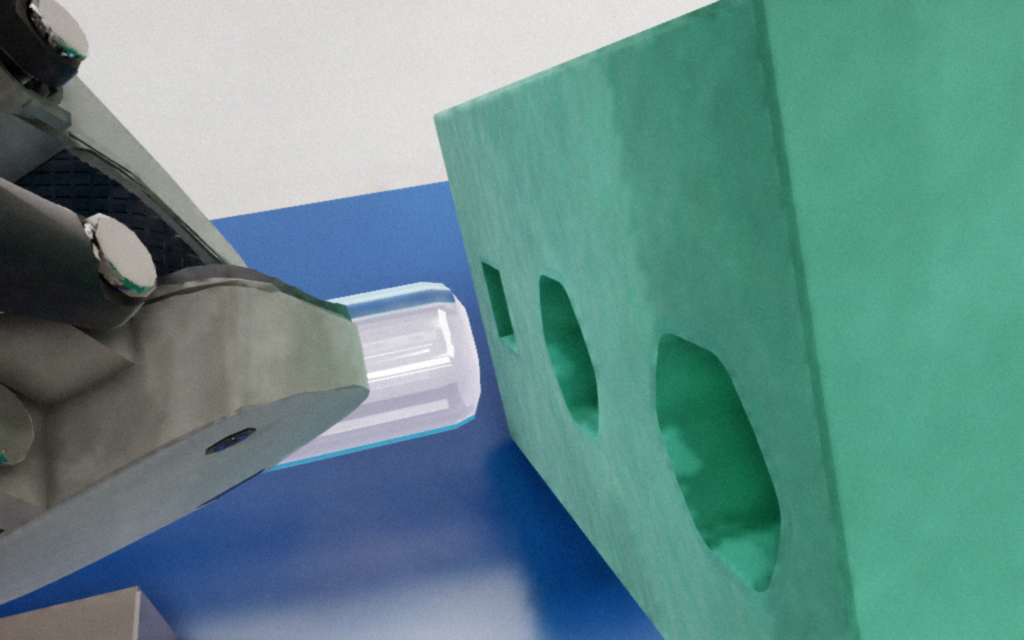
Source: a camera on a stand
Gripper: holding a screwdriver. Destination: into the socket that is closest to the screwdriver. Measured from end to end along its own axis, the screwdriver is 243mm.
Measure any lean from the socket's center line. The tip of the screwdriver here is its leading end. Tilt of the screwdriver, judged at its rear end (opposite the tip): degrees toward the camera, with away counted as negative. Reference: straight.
2°
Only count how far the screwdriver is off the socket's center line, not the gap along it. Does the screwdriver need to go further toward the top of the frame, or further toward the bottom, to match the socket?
Further toward the bottom
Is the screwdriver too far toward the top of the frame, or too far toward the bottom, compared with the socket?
Too far toward the top
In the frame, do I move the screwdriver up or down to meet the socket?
down
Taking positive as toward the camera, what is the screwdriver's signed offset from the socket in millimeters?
+10.7 mm
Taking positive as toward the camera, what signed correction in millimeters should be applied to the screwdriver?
-10.7 mm
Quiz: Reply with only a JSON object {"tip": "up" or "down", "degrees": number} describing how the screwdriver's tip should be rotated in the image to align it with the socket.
{"tip": "up", "degrees": 4}
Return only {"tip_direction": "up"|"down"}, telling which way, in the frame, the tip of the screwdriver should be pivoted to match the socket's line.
{"tip_direction": "up"}
